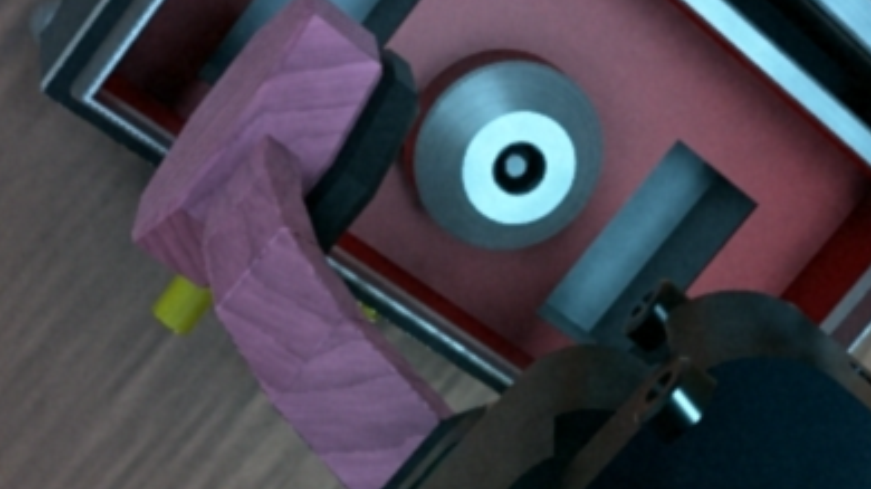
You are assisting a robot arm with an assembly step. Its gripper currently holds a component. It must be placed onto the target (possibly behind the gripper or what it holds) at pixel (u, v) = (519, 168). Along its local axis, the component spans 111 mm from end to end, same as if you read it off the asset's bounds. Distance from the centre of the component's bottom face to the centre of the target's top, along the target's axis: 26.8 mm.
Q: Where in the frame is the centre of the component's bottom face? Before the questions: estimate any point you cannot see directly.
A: (477, 262)
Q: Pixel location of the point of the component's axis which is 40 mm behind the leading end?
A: (504, 356)
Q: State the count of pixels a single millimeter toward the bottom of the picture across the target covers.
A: 5.0
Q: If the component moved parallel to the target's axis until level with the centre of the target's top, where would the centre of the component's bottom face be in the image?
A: (443, 211)
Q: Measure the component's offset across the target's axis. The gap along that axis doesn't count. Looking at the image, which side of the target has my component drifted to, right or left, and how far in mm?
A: Left, 15.0 mm
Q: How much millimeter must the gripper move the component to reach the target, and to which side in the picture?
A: 15.0 mm to the right
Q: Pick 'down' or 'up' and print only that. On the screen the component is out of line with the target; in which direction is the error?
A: down
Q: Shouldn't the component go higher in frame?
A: Yes
